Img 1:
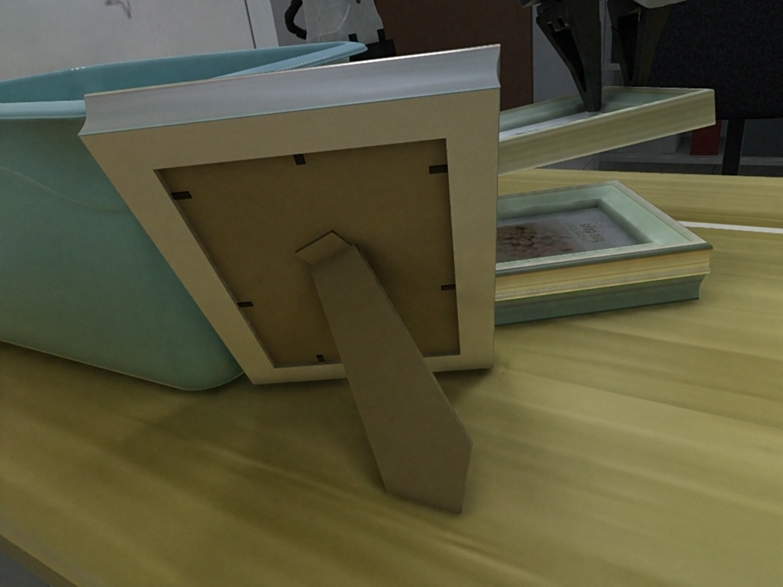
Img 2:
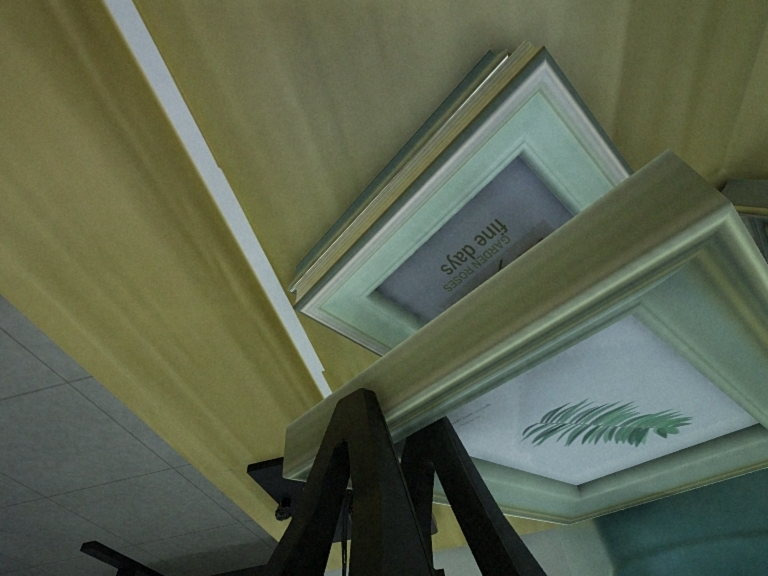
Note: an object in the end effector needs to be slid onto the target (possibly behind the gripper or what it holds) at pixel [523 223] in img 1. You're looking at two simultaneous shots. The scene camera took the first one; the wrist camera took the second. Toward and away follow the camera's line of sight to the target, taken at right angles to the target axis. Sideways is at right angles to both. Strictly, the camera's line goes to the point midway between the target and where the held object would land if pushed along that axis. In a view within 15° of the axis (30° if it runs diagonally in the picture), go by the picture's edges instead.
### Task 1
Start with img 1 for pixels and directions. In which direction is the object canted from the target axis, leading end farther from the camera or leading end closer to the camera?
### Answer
closer
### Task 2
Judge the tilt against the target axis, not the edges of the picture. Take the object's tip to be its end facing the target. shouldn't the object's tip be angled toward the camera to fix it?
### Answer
no
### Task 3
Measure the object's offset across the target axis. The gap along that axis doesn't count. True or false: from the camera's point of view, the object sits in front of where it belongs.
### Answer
False
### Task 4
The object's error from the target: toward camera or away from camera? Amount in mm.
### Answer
Away from camera, 2.2 mm.
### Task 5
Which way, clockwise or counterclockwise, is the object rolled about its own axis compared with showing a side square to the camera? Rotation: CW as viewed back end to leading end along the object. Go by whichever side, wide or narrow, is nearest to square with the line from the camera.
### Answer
counterclockwise
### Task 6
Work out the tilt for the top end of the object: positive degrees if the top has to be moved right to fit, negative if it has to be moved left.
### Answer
+7.0°
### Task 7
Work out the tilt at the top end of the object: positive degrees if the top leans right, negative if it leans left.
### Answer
-7.0°
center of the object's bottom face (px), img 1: (513, 150)
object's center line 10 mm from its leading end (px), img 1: (511, 135)
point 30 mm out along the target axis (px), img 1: (522, 182)
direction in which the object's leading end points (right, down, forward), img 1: [0.22, 0.91, 0.34]
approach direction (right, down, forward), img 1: [0.12, 0.89, 0.45]
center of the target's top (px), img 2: (533, 315)
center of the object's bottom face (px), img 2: (581, 409)
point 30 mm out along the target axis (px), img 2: (559, 360)
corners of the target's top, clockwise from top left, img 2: (548, 52), (737, 318), (527, 438), (295, 311)
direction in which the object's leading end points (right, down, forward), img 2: [-0.09, -0.73, 0.68]
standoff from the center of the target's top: 51.7 mm
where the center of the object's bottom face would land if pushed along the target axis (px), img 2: (533, 323)
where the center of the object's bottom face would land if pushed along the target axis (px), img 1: (515, 222)
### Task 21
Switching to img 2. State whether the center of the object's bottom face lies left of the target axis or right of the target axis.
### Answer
left
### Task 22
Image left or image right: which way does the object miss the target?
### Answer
Image left
